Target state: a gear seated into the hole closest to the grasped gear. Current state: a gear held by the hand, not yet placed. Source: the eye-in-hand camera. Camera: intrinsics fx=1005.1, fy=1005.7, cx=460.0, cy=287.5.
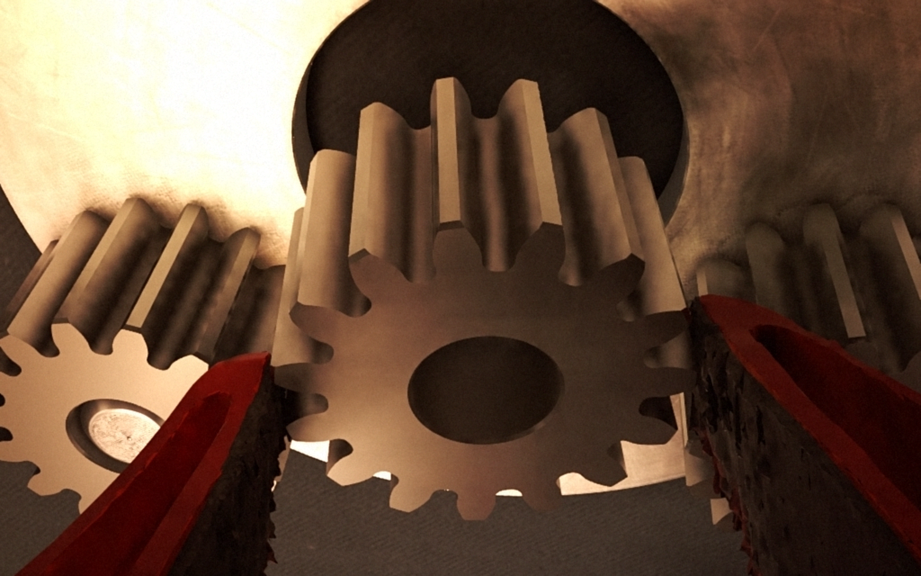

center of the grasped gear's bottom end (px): [475, 234]
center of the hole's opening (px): [487, 161]
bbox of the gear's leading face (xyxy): [294, 74, 655, 359]
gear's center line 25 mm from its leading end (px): [485, 388]
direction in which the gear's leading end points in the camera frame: [-0.03, -0.65, 0.76]
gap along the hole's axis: 14.7 mm
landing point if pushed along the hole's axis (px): [485, 165]

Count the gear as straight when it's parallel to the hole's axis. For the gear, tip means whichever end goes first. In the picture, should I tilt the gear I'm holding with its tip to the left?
No

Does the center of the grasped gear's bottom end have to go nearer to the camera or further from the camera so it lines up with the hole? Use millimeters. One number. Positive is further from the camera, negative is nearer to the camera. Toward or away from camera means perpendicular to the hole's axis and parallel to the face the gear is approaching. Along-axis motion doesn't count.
-0.6
